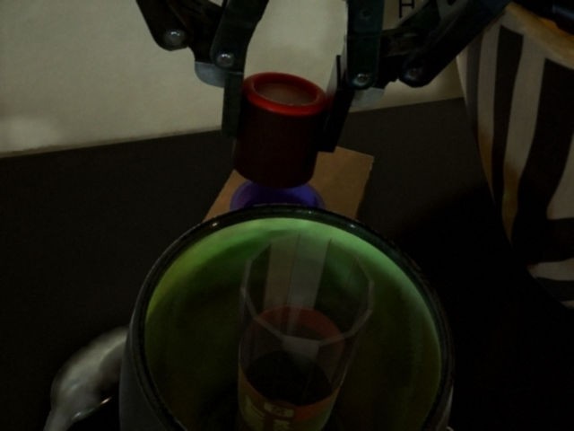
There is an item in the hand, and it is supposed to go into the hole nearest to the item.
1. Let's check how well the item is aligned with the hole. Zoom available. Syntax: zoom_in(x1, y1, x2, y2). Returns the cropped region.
zoom_in(130, 20, 400, 290)
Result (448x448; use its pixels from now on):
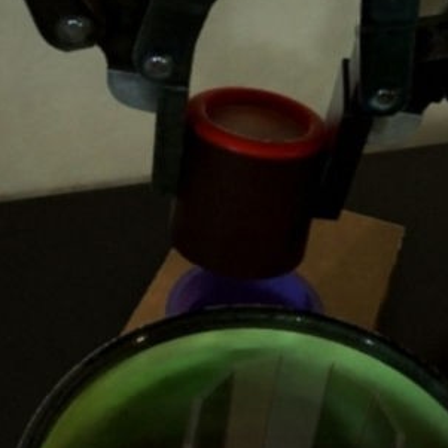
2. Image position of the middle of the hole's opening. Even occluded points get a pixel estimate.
(245, 310)
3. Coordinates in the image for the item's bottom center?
(237, 240)
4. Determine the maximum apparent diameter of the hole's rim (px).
139 px
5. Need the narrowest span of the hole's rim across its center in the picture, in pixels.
101 px
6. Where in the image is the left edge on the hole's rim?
(174, 303)
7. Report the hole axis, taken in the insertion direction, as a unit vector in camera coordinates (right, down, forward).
[-0.09, 0.68, 0.73]
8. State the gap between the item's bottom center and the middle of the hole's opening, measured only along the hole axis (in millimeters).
33 mm
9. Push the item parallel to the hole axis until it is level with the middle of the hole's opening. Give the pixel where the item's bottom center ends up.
(229, 322)
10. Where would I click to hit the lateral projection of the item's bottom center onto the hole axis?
(255, 228)
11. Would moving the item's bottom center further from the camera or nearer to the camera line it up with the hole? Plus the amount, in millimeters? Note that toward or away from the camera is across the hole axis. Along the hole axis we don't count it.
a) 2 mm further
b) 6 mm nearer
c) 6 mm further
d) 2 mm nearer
c
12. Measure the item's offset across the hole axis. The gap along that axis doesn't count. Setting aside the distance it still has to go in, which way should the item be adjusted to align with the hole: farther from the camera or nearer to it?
Farther
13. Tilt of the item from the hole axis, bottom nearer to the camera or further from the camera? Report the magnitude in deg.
nearer, 10°
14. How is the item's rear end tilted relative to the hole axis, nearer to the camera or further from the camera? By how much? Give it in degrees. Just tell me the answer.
further, 10°
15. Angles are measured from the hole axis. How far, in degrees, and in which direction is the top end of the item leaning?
4° to the right
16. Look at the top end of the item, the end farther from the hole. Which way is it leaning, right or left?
Right
